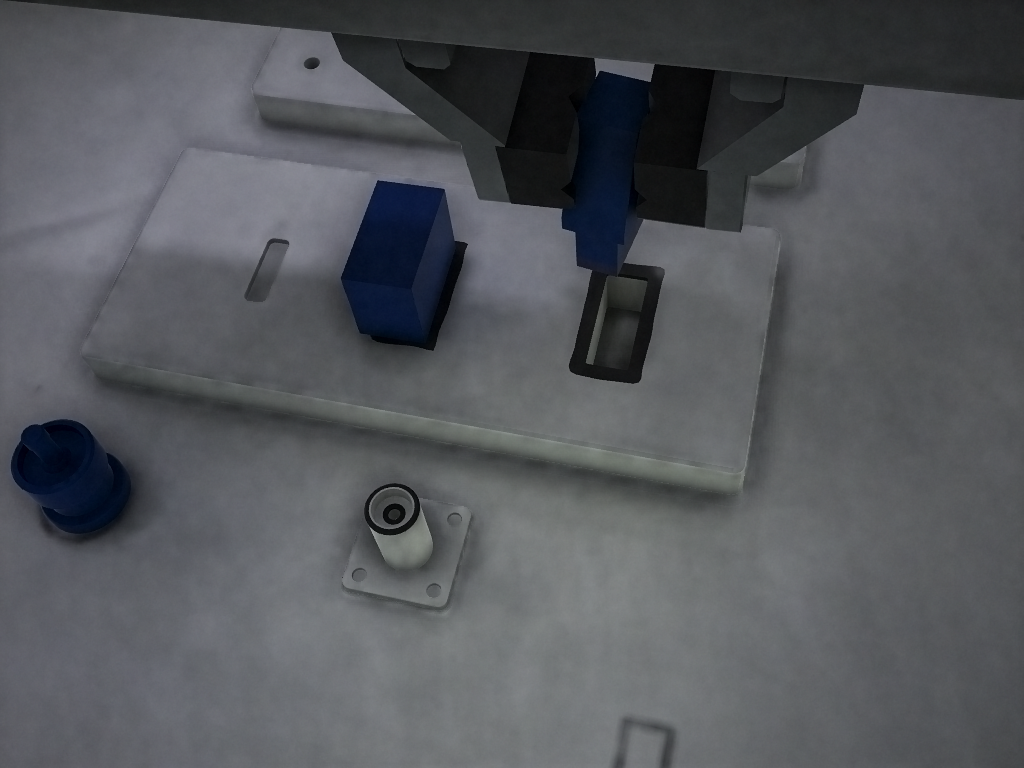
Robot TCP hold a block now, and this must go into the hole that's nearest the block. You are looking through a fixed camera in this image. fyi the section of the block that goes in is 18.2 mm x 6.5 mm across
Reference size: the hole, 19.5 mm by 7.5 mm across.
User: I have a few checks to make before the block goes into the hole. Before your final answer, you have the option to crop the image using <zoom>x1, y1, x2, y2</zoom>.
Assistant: <zoom>390, 60, 860, 530</zoom>
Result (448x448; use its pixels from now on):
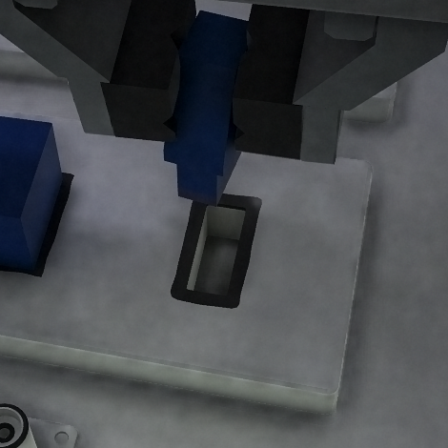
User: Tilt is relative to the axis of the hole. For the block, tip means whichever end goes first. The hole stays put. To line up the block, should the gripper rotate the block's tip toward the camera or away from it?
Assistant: Rotate the tip 2° away from the camera.
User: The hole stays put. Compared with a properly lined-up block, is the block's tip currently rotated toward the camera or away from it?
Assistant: The tip is rotated 2° toward the camera.
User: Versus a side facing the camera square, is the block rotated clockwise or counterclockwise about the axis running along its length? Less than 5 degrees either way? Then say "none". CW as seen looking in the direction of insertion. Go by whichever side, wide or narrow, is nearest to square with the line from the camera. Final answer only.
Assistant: Clockwise
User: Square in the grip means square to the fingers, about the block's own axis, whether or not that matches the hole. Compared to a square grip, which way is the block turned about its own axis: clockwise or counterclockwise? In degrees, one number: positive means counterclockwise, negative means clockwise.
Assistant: -9
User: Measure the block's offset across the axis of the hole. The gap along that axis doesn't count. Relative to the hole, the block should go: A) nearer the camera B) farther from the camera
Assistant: A
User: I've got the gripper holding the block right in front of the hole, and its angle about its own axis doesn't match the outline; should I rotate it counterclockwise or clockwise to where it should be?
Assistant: Rotate it 9° counterclockwise.
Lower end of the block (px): (216, 159)
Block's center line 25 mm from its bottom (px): (217, 43)
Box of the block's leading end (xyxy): [177, 114, 254, 206]
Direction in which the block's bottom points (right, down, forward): [0.08, 0.54, 0.84]
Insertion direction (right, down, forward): [0.07, 0.51, 0.86]
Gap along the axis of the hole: 23 mm
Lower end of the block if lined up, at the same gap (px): (217, 168)
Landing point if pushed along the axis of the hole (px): (215, 238)
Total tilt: 2 degrees
